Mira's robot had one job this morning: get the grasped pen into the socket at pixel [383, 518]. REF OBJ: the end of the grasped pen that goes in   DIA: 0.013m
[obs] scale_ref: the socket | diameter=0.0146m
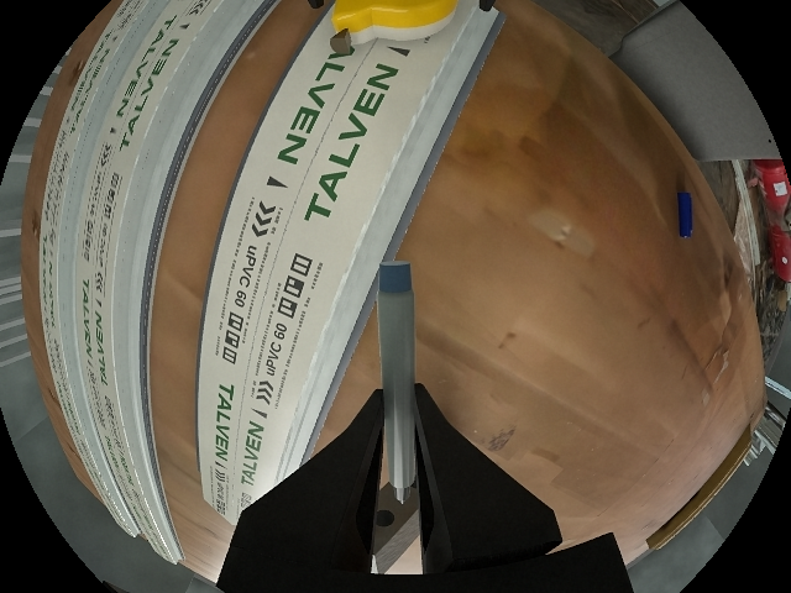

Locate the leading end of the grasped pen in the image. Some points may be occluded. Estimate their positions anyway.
(402, 502)
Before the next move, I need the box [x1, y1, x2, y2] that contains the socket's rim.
[372, 509, 394, 526]
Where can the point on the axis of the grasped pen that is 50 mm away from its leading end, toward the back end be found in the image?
(400, 445)
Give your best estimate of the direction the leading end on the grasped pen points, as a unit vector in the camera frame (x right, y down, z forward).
[0.03, 0.97, 0.26]
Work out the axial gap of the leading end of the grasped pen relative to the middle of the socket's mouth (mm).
36.6 mm
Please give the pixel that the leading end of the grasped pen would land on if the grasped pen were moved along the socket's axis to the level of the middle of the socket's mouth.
(402, 530)
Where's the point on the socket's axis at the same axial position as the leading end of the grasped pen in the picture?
(381, 489)
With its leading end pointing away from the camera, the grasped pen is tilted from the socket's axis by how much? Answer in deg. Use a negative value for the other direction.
0
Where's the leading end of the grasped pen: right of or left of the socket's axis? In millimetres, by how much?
right, 11.9 mm
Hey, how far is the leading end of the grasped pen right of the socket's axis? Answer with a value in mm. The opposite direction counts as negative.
11.9
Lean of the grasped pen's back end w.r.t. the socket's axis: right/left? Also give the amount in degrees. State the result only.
left, 1 deg
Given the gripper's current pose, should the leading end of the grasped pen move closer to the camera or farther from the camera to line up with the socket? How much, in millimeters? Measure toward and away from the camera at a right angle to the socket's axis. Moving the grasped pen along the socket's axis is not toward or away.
farther, 10.6 mm
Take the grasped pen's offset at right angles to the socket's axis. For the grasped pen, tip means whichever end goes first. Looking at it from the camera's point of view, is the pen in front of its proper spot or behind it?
front
